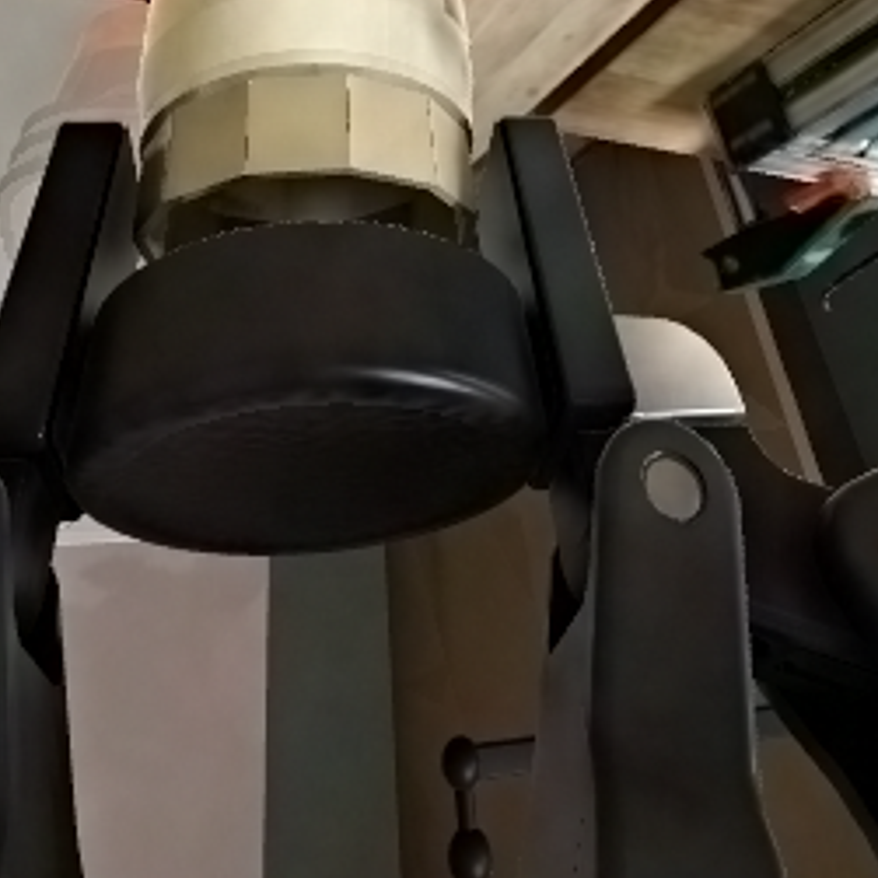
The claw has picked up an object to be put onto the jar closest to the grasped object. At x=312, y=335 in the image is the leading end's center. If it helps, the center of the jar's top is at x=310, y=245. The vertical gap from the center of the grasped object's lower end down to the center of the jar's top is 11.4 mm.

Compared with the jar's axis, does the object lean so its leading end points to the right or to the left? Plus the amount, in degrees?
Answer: Right, 1°
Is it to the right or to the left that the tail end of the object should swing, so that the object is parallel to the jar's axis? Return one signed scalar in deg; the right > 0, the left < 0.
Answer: 1
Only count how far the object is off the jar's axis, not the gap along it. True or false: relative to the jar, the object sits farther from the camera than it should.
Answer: False
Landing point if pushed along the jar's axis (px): x=311, y=238
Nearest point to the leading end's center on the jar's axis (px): x=311, y=341
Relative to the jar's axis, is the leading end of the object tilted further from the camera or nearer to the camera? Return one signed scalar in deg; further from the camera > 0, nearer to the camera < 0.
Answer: 9
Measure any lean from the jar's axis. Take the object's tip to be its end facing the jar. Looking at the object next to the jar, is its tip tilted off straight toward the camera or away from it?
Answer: Its tip is tilted off away from the camera.
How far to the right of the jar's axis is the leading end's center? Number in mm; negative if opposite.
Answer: 0.2
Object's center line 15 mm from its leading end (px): x=312, y=483
